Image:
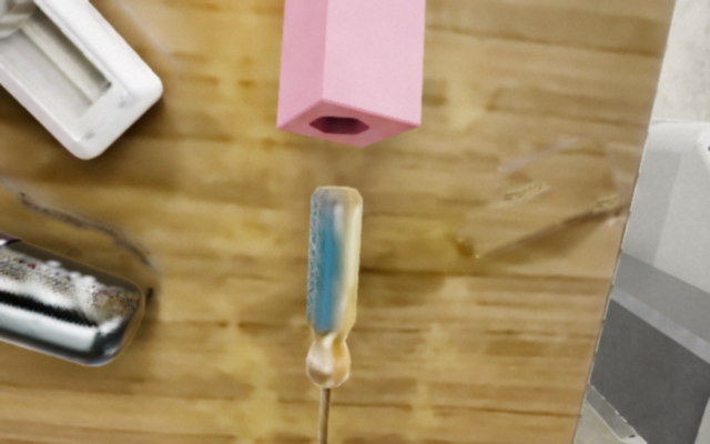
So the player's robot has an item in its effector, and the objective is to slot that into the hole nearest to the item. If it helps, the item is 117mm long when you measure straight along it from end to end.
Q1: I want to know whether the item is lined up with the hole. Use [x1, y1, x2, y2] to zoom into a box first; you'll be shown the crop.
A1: [100, 94, 450, 444]
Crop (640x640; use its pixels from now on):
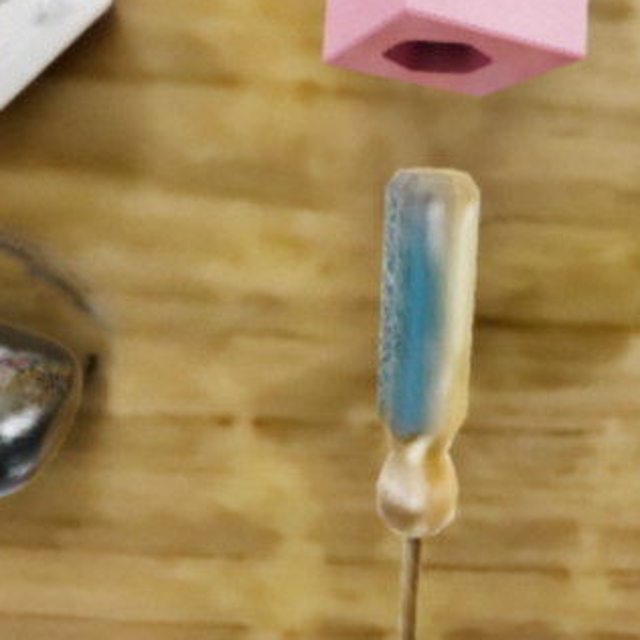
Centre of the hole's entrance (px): [437, 58]
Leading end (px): [434, 168]
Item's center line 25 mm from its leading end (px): [425, 333]
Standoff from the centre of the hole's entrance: 1.51 cm
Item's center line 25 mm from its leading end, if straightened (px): [424, 341]
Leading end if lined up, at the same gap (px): [432, 163]
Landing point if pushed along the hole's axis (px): [439, 66]
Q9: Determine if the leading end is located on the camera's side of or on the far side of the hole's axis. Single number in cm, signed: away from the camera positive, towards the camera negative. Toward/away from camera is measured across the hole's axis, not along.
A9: 0.41
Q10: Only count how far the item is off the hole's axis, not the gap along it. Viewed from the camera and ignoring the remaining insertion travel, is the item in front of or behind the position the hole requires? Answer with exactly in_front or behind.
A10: behind
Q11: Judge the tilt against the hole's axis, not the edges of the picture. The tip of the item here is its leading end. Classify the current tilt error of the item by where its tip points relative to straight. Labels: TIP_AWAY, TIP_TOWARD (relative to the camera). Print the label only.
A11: TIP_TOWARD
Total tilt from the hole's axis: 15 degrees
